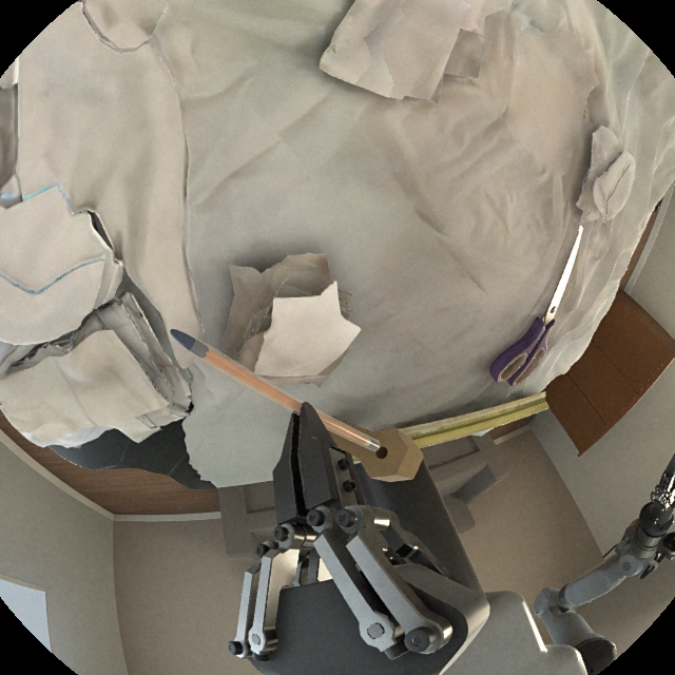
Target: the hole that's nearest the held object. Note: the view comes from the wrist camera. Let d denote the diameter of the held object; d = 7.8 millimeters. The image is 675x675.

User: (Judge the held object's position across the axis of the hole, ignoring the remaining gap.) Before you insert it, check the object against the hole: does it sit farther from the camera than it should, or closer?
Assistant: Closer
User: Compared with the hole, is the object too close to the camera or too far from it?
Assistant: Too close
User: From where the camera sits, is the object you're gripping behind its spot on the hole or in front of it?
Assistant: In front
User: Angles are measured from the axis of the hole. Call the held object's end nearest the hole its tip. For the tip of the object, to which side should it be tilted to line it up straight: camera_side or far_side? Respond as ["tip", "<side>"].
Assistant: ["tip", "far_side"]
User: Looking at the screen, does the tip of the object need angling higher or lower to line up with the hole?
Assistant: Higher
